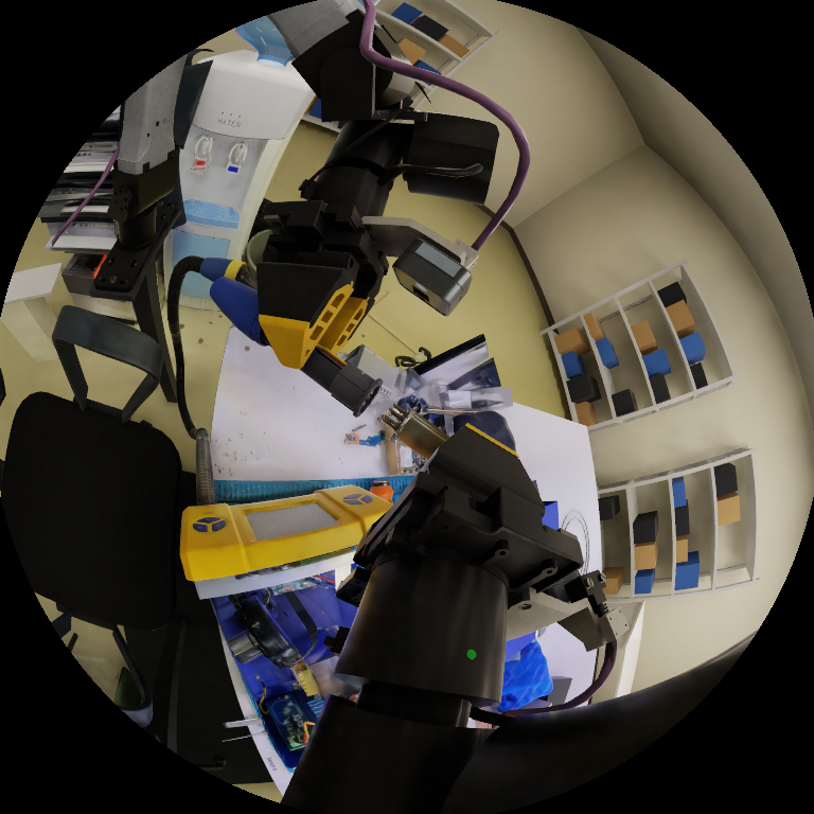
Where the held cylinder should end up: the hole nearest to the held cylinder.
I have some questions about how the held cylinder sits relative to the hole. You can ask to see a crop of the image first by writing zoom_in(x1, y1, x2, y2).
zoom_in(320, 350, 450, 480)
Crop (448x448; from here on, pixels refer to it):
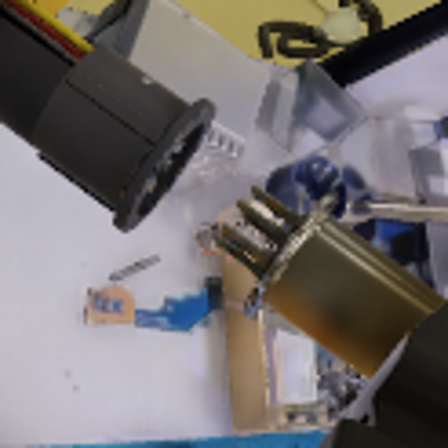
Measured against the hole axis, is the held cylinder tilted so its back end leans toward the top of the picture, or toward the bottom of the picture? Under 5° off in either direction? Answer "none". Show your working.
Leading end at [235, 213]
30 mm back along its center line: [363, 307]
If it were straight, that would be at [364, 305]
The difference has a component of 2.0 px toward the bottom of the picture
At about 5.31 px/mm, that's 2.0 / 5.31 = 0.4 mm
Its back end leans asin(0.4 / 30) = 1° that way, so its leading end points toward the top of the picture
Final answer: none
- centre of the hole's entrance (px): [170, 169]
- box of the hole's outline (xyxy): [137, 123, 204, 215]
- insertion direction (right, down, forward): [-0.81, -0.58, 0.03]
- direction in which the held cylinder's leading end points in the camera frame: [-0.80, -0.58, 0.13]
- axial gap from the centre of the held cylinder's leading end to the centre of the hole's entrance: 14.7 mm
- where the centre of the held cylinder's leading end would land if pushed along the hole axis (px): [173, 168]
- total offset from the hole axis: 1.9 mm
